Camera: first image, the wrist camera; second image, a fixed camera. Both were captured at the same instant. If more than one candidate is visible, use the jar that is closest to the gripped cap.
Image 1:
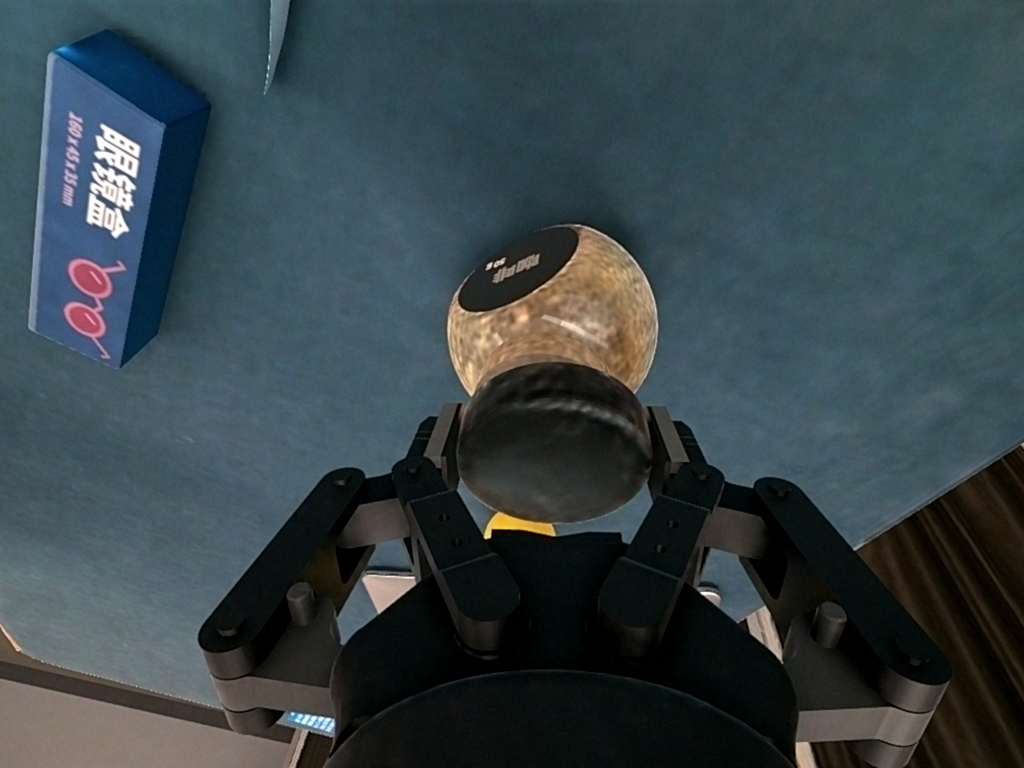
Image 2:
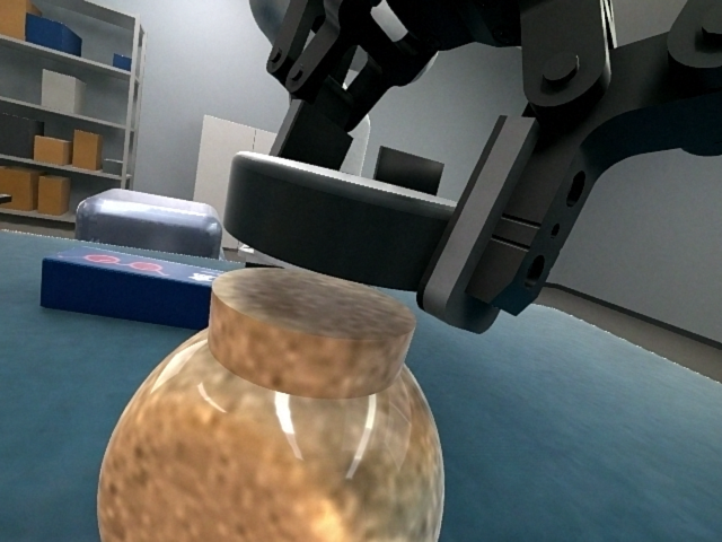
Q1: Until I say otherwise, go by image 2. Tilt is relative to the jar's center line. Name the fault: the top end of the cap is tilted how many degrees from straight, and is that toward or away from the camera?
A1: 3 degrees toward the camera
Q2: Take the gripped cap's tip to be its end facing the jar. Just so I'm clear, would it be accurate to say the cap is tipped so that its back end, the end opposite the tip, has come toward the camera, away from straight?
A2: Yes
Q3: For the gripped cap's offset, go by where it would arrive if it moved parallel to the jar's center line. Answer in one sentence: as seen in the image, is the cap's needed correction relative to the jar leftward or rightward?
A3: Its needed correction is leftward.
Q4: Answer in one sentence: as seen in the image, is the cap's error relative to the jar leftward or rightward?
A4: Its error is rightward.
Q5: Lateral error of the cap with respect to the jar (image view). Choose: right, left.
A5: Right
